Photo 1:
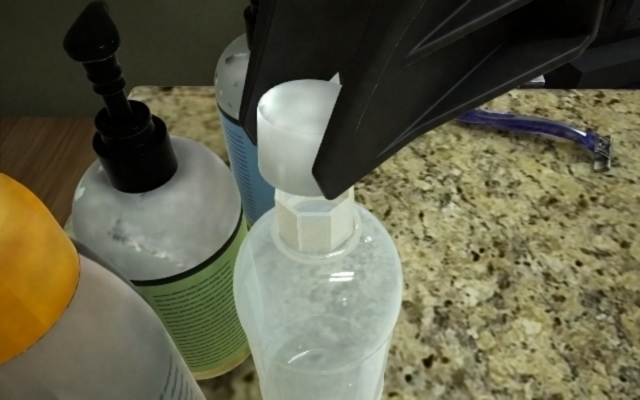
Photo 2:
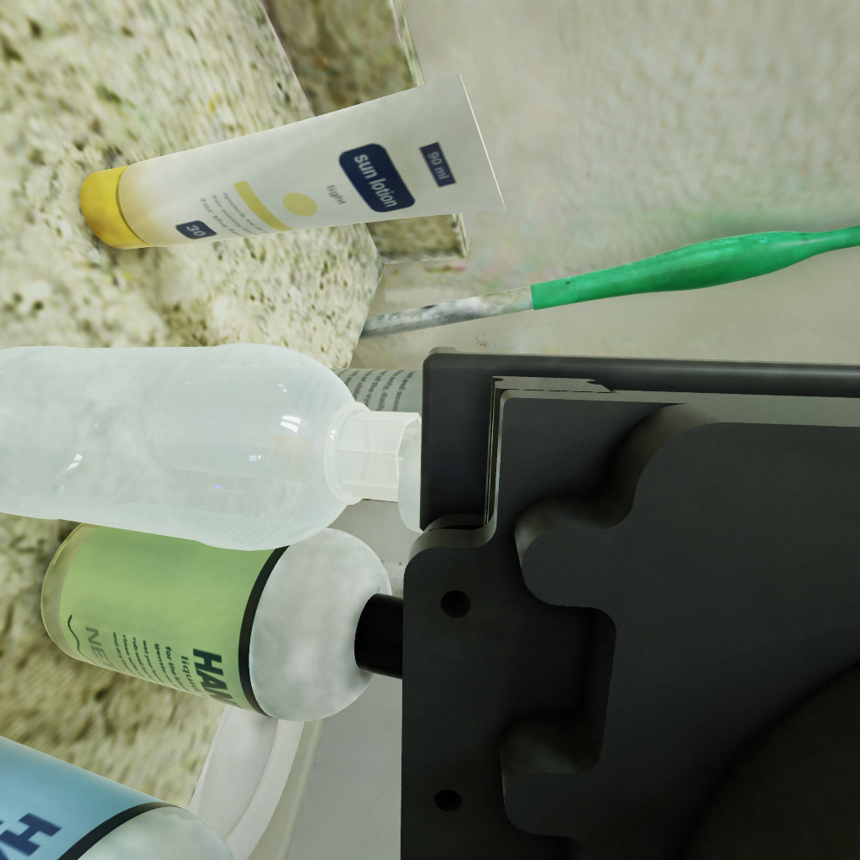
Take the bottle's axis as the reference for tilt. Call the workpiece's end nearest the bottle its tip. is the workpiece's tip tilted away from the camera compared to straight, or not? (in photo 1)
no
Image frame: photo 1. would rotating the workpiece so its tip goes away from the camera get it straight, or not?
yes
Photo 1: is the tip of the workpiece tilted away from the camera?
no
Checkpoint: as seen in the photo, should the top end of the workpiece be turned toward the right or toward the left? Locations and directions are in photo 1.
left
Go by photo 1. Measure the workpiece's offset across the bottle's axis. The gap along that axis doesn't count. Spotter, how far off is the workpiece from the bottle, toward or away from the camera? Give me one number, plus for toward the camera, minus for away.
-4 mm
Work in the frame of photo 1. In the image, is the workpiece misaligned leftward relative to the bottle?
Yes
